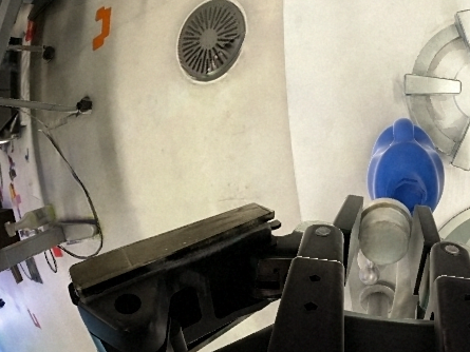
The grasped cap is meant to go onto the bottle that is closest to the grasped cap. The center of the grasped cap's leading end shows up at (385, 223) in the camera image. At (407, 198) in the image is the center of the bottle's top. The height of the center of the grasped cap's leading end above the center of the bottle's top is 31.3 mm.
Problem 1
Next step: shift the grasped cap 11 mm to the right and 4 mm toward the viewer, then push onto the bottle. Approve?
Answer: Yes. It's already straight, so go ahead.
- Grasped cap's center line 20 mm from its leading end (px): (384, 240)
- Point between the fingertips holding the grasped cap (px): (385, 221)
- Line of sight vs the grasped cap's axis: 19.3°
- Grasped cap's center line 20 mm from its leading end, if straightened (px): (383, 240)
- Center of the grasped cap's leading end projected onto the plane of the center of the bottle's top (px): (387, 204)
